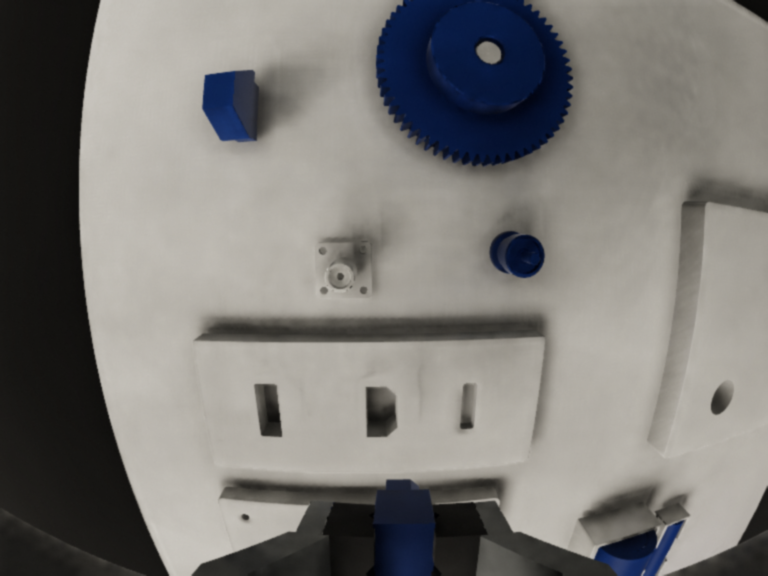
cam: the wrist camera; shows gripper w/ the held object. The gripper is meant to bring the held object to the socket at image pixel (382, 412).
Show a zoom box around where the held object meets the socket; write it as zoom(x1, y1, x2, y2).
zoom(260, 276, 560, 576)
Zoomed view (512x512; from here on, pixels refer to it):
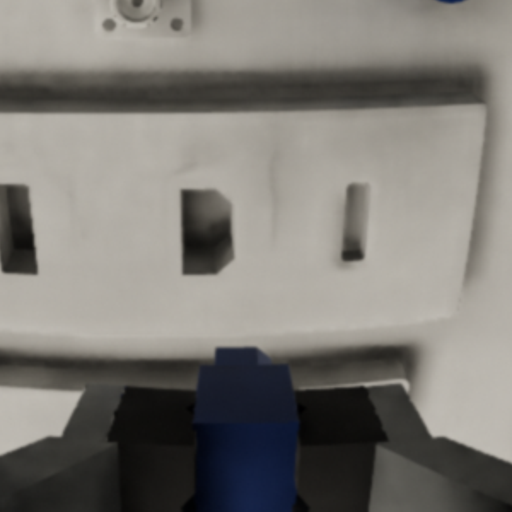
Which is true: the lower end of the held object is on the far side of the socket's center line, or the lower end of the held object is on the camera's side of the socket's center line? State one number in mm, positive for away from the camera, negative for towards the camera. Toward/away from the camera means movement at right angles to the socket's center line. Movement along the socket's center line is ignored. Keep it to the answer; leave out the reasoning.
10.4
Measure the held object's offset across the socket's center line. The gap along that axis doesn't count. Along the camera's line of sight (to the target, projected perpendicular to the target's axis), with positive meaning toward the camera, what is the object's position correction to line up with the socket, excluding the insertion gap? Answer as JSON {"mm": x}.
{"mm": 10.4}
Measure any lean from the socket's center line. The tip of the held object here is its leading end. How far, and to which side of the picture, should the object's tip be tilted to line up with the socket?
3° to the left
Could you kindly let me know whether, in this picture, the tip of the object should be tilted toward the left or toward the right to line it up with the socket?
The tip should be tilted toward the left.
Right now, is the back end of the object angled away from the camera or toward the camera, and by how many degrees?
Toward the camera, 14 degrees
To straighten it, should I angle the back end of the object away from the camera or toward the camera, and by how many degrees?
Away from the camera, 14 degrees
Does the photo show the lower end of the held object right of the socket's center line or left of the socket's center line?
right
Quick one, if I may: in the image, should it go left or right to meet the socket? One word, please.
left
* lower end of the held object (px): [243, 395]
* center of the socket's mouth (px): [208, 233]
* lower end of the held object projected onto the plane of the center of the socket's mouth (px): [230, 277]
